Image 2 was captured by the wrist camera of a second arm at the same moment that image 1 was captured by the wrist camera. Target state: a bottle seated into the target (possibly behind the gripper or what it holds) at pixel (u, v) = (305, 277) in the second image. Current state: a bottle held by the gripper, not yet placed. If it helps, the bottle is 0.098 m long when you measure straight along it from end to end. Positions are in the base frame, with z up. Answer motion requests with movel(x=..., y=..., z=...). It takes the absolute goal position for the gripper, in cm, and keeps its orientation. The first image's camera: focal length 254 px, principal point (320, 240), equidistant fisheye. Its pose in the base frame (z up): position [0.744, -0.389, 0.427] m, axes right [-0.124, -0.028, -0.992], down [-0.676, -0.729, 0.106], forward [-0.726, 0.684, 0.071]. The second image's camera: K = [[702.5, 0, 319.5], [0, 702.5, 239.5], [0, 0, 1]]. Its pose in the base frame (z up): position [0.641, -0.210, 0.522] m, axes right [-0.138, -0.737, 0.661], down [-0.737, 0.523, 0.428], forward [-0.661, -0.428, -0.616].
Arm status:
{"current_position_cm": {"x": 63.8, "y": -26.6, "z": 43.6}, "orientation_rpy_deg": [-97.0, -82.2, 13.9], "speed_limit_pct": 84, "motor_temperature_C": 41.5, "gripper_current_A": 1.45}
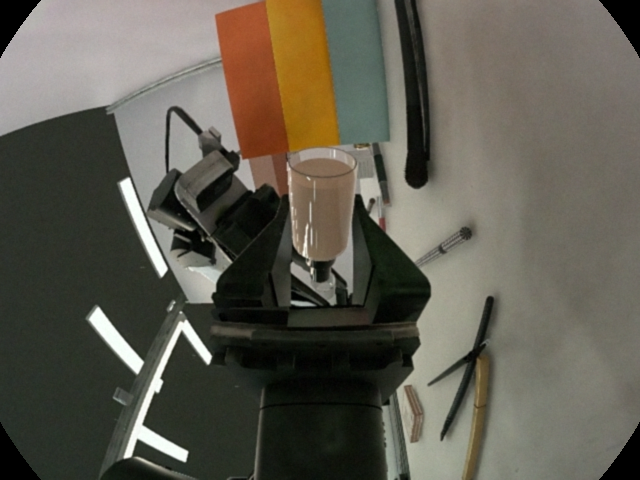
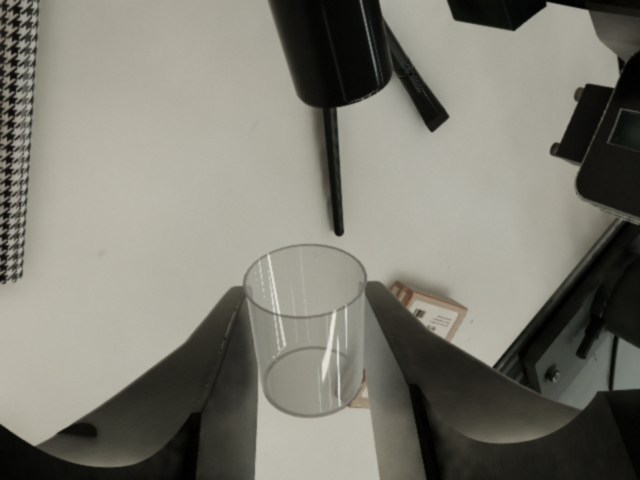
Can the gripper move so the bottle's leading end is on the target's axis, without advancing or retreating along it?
movel(x=64.0, y=-25.6, z=43.5)

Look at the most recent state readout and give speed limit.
84%
